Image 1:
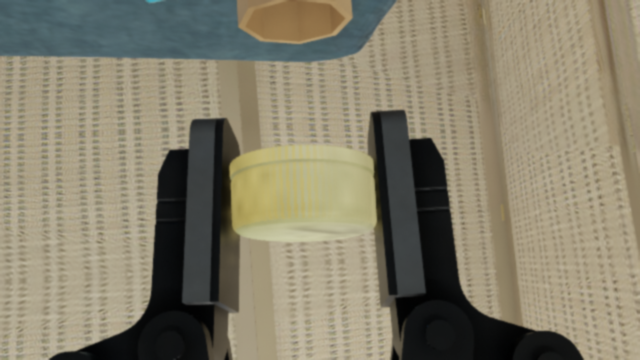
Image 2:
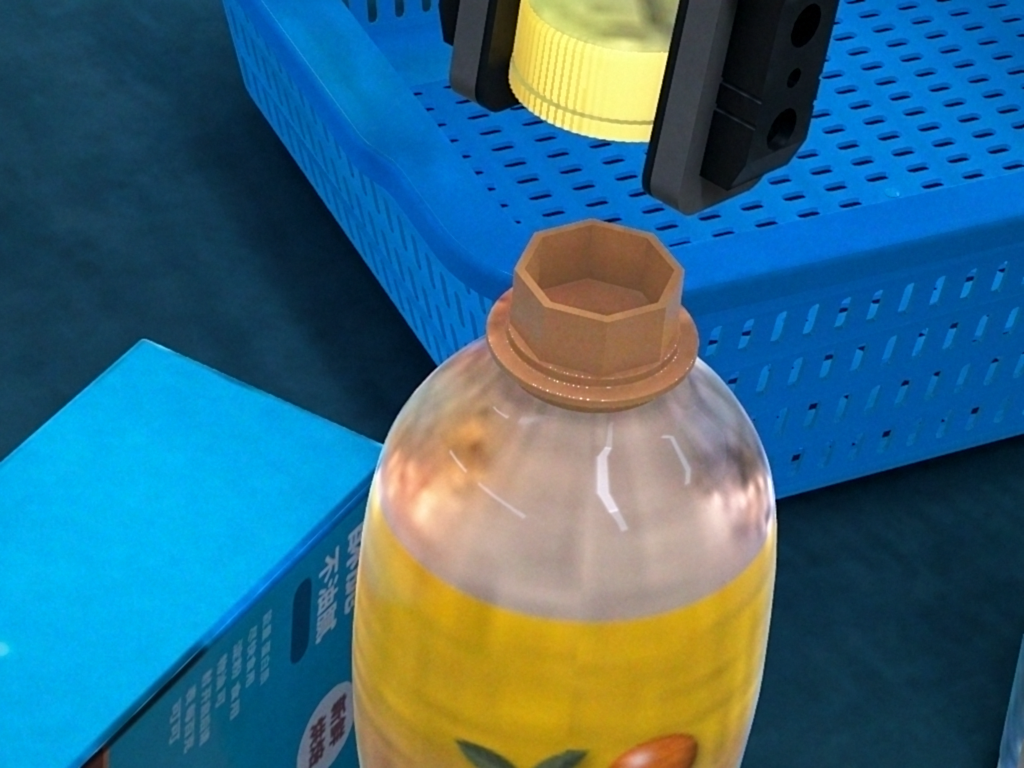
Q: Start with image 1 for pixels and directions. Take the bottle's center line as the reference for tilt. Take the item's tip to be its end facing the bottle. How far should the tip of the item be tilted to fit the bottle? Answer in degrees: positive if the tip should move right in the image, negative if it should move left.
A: -2°

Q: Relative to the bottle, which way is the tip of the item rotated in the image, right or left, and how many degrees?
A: Right, 2 degrees

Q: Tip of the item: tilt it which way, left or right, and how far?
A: 2° to the left

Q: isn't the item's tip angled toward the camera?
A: no
